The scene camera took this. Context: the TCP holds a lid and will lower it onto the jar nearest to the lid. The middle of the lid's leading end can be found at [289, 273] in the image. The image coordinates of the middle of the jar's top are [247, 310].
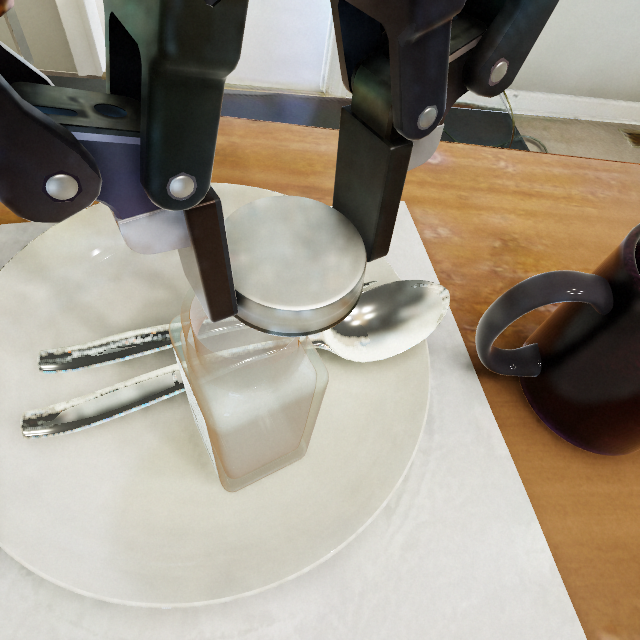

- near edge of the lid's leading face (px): [288, 338]
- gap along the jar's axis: 6 mm
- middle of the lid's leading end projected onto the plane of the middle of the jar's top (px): [287, 286]
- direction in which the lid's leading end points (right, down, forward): [-0.12, 0.54, 0.83]
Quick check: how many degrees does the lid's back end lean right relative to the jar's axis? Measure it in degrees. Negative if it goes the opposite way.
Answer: 0
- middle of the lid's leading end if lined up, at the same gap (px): [246, 298]
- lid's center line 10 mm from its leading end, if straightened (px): [291, 250]
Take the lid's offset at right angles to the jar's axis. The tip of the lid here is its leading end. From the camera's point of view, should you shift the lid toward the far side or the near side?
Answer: The near side
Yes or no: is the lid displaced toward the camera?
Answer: No
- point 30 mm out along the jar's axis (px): [245, 239]
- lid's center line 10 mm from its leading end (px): [291, 250]
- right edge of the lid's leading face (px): [362, 277]
